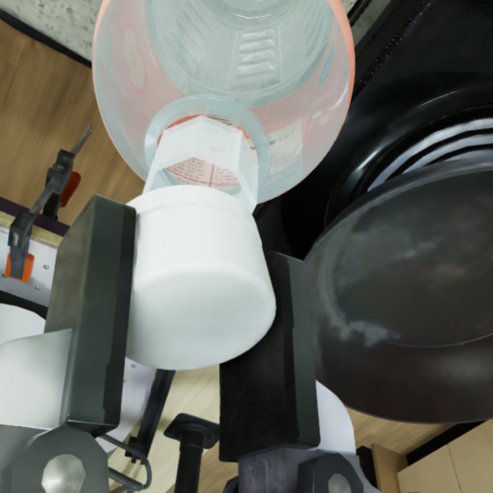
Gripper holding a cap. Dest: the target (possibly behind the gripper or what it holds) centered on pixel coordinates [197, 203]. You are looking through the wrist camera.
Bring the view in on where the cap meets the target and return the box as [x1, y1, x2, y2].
[80, 90, 360, 370]
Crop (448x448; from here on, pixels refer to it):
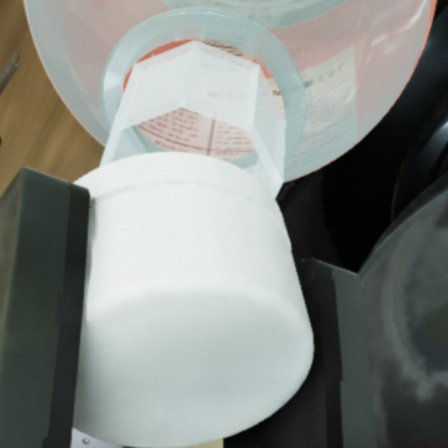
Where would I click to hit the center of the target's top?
(188,181)
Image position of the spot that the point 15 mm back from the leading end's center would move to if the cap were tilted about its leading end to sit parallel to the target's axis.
(145,331)
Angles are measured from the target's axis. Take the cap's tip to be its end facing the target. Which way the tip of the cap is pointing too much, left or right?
It points too much to the left.
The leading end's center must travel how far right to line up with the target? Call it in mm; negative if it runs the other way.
1.4
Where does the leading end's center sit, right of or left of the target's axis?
left
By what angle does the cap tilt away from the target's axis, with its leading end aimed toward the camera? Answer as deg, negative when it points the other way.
3
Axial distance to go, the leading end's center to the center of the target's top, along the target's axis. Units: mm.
12.7 mm
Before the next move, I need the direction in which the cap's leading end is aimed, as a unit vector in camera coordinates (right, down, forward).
[-0.17, -0.69, 0.70]
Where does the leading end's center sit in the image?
(163,248)
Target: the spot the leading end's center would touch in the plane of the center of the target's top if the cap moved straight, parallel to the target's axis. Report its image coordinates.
(176,190)
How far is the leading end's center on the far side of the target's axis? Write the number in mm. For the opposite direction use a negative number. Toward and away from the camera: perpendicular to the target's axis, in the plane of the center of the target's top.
1.9
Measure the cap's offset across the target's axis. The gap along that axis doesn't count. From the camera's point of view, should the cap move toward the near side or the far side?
Toward the near side.
